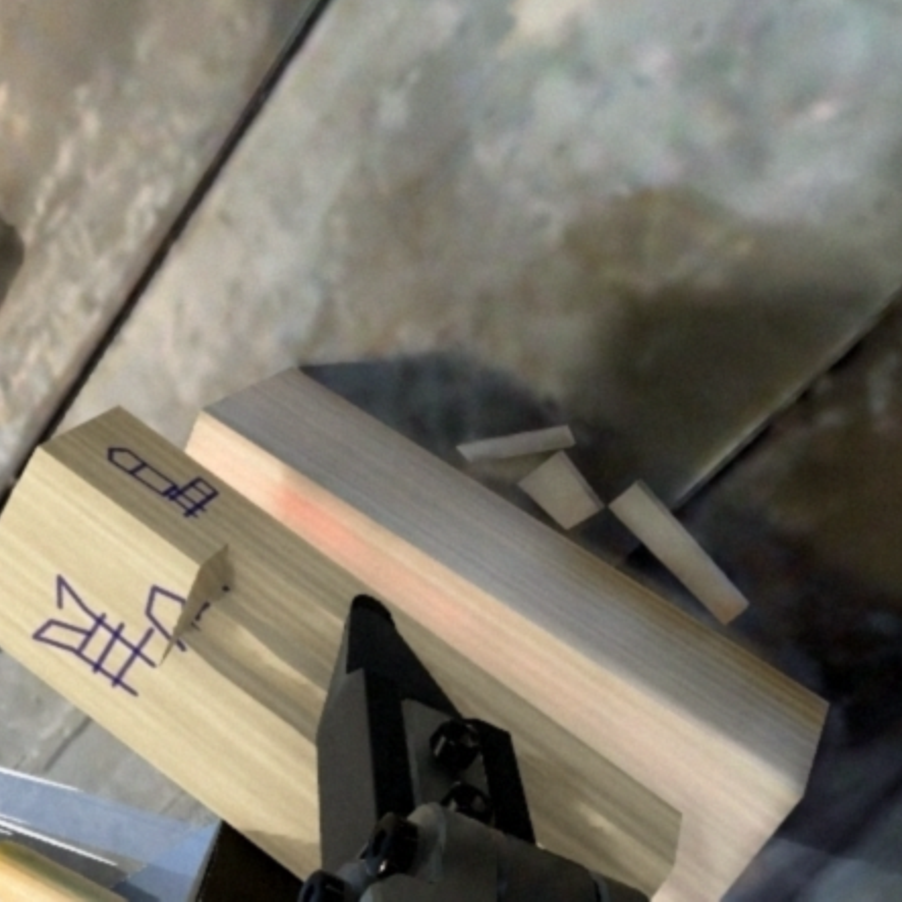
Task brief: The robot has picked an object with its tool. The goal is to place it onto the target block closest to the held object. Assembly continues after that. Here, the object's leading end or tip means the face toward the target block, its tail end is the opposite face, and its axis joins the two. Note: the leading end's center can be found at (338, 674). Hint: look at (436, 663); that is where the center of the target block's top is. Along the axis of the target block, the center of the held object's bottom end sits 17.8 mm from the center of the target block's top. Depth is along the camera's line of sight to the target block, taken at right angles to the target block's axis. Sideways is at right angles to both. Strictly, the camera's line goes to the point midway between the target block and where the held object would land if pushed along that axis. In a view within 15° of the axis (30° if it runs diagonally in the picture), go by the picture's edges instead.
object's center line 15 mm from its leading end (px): (305, 719)
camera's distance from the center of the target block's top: 21.7 cm
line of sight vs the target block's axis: 36°
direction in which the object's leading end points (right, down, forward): [0.34, -0.23, 0.91]
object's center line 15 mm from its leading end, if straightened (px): (289, 721)
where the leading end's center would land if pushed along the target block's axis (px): (389, 627)
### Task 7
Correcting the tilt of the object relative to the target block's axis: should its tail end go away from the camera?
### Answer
yes
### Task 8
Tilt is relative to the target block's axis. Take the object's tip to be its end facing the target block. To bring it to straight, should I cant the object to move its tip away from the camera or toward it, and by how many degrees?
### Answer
Tip toward the camera, 9°
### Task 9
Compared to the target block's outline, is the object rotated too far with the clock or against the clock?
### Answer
with
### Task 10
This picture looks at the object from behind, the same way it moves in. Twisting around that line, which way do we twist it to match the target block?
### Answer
Counterclockwise.
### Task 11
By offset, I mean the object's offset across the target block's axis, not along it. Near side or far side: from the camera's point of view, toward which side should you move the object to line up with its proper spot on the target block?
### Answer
Near side
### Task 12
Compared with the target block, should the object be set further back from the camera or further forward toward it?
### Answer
Further forward
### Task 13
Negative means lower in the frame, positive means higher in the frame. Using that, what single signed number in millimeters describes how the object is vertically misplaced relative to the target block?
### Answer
+9 mm
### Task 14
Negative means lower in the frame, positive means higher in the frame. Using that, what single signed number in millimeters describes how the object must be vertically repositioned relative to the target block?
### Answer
-9 mm
